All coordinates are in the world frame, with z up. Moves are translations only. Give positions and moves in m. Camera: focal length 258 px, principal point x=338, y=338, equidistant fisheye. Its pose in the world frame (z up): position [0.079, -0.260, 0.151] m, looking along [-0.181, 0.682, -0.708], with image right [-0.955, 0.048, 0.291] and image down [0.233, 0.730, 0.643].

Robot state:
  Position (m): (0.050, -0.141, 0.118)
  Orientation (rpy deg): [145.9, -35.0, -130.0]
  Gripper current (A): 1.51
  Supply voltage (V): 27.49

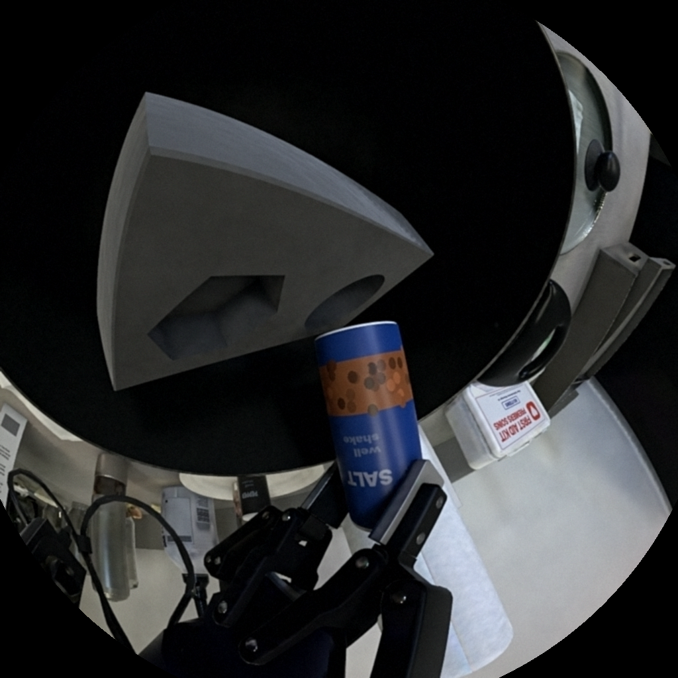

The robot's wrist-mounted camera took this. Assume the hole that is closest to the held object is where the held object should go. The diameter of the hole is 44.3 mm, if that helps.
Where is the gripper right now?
(0.050, -0.141, 0.118)
